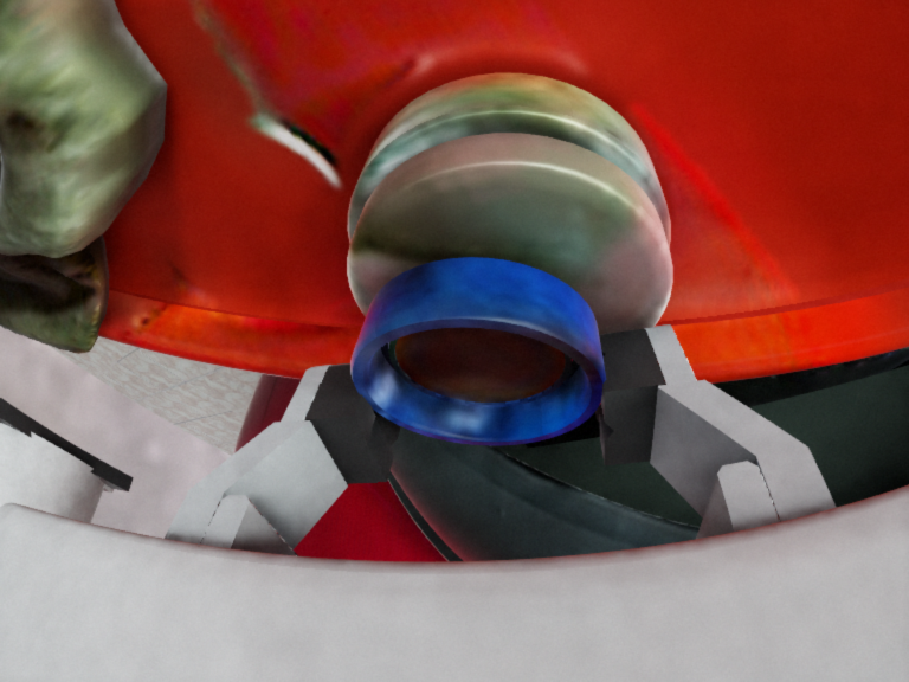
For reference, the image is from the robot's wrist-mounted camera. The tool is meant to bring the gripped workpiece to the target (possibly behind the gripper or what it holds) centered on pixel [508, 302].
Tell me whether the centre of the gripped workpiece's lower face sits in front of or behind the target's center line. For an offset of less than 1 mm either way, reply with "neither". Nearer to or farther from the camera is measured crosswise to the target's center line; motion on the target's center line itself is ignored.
behind
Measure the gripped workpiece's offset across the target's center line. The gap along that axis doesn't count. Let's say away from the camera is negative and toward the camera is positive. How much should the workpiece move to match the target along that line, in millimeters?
+8 mm
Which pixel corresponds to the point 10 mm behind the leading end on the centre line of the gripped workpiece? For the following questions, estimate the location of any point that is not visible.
(477, 385)
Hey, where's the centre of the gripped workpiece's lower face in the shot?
(481, 335)
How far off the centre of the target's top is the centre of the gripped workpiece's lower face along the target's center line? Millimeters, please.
2 mm
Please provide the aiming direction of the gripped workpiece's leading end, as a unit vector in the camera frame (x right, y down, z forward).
[0.10, -0.81, 0.57]
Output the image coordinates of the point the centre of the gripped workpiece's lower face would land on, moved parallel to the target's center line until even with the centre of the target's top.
(482, 328)
